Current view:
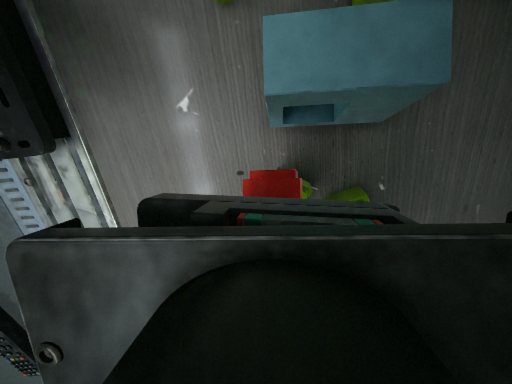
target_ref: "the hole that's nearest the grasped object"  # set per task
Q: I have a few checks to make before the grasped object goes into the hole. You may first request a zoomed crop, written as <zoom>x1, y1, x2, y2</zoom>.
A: <zoom>170, 80, 400, 310</zoom>
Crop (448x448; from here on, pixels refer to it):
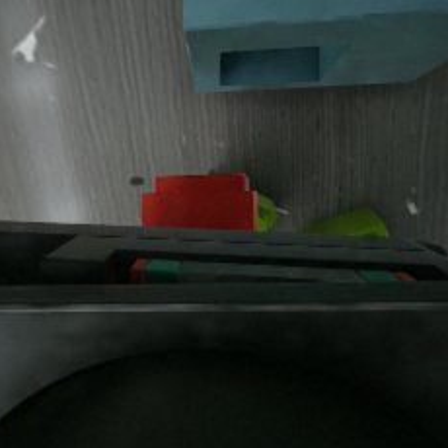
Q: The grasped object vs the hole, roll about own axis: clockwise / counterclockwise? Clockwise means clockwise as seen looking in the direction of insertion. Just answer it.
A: counterclockwise
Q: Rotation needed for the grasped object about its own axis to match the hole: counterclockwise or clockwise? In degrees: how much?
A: 8 degrees clockwise
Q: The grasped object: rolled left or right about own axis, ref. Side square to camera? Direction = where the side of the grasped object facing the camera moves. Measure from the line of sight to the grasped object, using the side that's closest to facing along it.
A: left
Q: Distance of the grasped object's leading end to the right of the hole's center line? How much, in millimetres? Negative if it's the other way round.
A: -22
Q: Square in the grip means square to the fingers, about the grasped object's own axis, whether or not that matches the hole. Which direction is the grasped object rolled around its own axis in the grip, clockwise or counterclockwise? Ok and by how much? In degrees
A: 9 degrees counterclockwise
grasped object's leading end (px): (204, 176)
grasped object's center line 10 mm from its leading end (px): (204, 208)
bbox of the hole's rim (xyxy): [219, 43, 352, 86]
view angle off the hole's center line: 73 degrees
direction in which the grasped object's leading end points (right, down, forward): [-0.03, -1.00, -0.05]
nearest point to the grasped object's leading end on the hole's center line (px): (276, 174)
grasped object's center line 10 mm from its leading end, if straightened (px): (204, 208)
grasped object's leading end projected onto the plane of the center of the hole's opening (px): (202, 71)
